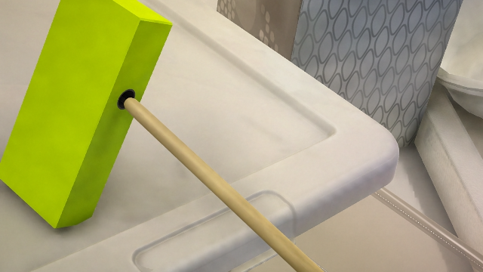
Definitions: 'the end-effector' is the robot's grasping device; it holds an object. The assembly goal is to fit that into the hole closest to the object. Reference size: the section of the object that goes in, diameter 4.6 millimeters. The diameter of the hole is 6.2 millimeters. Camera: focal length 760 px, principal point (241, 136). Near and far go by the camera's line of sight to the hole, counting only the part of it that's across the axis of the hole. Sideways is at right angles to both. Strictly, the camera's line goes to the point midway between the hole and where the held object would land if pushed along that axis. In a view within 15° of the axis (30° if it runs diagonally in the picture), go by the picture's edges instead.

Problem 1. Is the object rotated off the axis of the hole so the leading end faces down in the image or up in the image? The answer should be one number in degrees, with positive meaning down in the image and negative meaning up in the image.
-6

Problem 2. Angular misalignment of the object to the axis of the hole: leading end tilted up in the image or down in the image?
Up

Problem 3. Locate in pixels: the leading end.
(128, 101)

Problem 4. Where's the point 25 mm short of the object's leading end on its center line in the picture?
(181, 151)

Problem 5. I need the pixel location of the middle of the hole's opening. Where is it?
(126, 99)

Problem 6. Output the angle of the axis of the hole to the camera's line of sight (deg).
54

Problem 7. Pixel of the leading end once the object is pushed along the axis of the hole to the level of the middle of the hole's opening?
(121, 97)

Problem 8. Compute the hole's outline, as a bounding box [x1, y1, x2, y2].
[118, 90, 134, 108]

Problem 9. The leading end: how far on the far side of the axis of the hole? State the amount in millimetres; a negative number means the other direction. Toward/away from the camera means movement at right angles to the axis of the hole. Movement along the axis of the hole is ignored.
-2.3

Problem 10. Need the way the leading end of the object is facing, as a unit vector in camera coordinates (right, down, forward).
[-0.68, -0.59, 0.44]

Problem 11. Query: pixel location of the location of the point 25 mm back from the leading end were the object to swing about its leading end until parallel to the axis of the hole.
(185, 144)

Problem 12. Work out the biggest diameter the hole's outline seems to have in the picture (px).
20

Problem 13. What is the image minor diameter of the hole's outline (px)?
12
